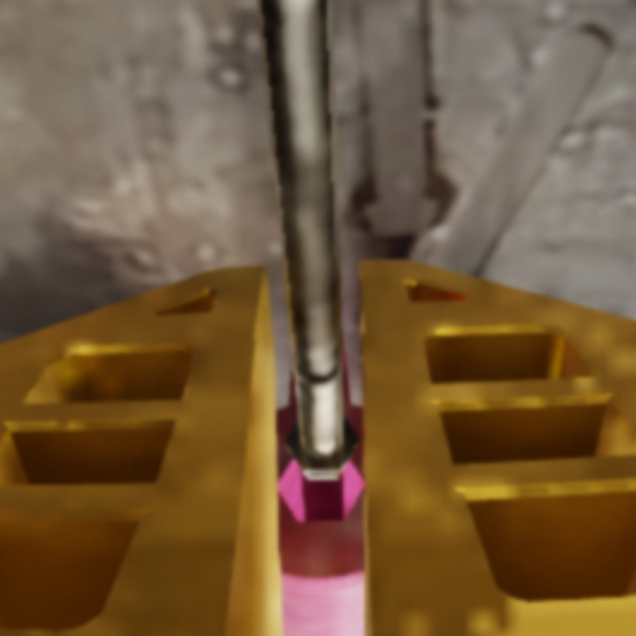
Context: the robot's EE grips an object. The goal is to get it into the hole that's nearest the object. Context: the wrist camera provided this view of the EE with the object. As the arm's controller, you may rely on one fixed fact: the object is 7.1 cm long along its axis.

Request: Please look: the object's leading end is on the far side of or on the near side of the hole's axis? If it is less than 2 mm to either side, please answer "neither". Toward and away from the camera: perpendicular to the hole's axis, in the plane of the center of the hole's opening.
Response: neither
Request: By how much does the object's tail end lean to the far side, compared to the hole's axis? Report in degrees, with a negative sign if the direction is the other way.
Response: -5
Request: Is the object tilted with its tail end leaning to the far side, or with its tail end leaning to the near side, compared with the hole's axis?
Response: near side
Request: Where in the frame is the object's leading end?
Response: [323, 456]
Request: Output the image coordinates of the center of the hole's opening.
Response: [320, 484]
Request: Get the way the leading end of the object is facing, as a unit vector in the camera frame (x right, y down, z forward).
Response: [0.08, 0.56, 0.83]
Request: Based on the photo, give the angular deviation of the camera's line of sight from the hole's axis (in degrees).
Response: 29°
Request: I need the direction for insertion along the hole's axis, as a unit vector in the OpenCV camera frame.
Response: [0.08, 0.63, 0.78]
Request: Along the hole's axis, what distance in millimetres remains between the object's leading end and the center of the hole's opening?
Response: 7 mm
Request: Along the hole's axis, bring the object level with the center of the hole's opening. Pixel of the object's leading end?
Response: [324, 482]
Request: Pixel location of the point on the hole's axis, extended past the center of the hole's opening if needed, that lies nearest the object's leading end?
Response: [319, 458]
